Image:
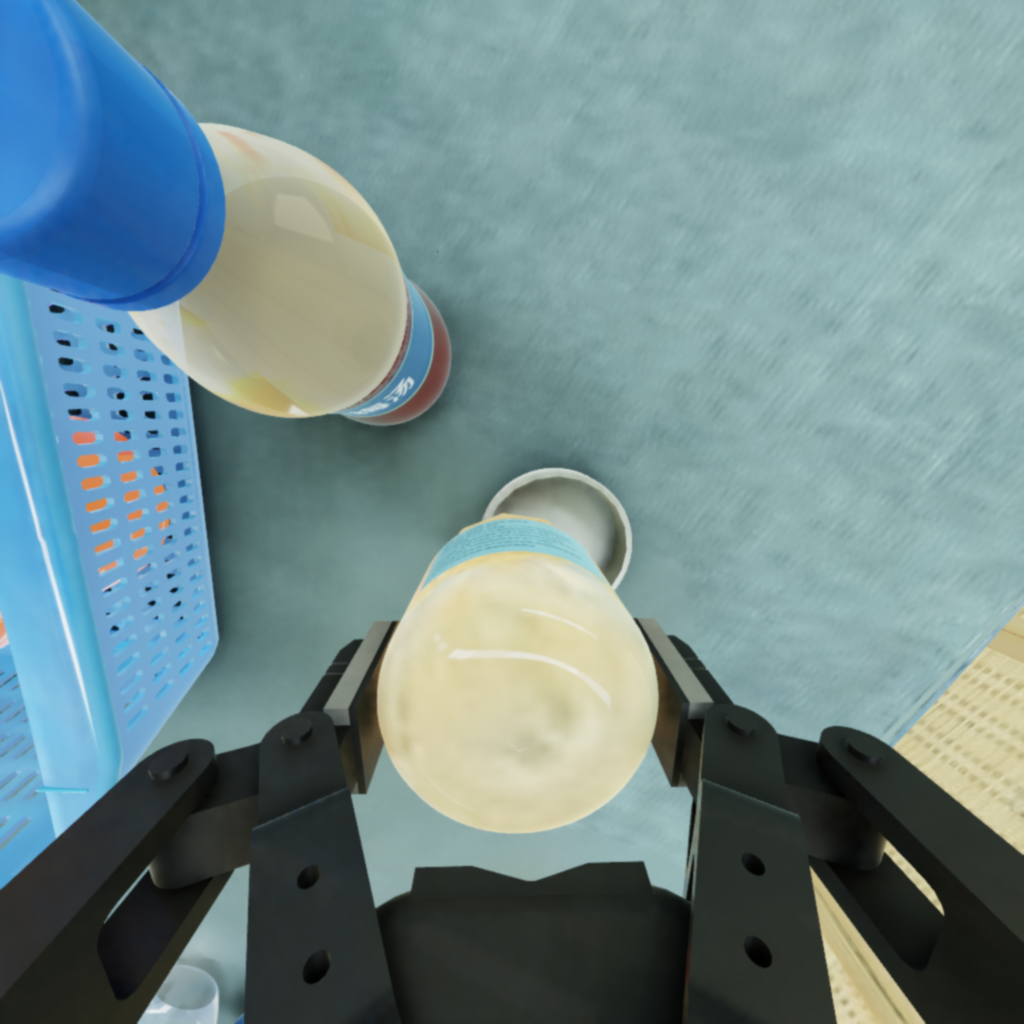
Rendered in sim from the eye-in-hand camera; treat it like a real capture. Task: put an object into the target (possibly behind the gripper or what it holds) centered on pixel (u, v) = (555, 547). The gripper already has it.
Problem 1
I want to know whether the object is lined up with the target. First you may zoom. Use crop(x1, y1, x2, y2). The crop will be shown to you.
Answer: crop(320, 390, 690, 760)
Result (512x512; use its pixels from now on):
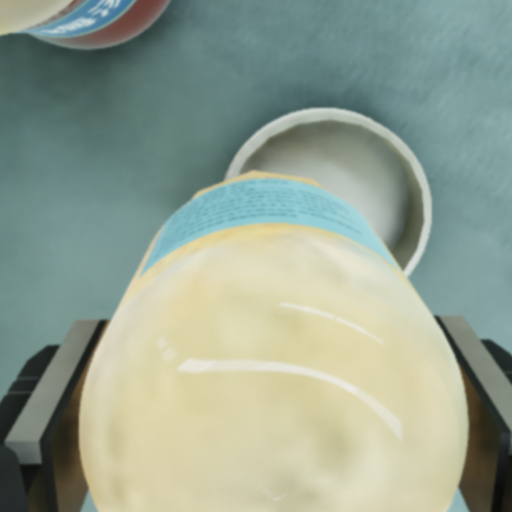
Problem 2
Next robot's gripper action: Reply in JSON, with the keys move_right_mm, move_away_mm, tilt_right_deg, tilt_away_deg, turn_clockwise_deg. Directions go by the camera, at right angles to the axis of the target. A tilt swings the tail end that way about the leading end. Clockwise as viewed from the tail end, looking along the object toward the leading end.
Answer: {"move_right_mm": 21.6, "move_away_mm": -5.8, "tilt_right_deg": 0, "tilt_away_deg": -1, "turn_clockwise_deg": 0}
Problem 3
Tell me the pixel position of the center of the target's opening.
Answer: (325, 218)
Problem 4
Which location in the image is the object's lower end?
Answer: (265, 278)
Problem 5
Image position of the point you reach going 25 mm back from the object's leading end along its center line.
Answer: (268, 319)
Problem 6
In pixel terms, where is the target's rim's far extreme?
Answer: (343, 308)
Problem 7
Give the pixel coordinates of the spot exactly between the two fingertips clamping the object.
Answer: (269, 356)
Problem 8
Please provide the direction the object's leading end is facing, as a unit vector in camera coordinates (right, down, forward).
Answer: [-0.02, -0.21, 0.98]
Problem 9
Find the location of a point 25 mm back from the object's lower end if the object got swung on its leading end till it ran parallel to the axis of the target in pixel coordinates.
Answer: (267, 319)
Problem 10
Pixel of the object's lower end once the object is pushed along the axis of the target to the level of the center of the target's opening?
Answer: (264, 248)
